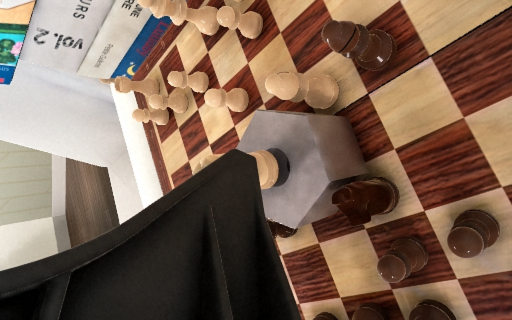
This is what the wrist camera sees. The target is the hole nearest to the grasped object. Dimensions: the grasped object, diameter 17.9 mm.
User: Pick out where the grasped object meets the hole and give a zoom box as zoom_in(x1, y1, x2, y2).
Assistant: zoom_in(240, 120, 340, 220)
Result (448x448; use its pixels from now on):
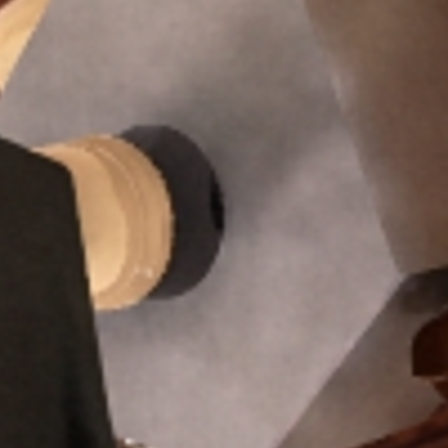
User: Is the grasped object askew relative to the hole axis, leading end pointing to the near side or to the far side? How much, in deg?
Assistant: near side, 1°
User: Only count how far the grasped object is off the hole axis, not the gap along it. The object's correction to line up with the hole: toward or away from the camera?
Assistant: Toward
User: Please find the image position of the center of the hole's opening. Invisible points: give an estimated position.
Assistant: [153, 211]
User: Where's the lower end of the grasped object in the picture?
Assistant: [110, 221]
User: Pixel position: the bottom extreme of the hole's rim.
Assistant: [165, 299]
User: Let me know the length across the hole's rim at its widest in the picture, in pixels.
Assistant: 176 px
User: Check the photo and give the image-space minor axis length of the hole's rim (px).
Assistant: 135 px
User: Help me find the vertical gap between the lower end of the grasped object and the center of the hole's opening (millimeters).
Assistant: 4.9 mm
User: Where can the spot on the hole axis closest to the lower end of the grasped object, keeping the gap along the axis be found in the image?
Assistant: [122, 215]
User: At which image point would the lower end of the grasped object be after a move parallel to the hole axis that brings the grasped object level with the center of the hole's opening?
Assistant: [140, 217]
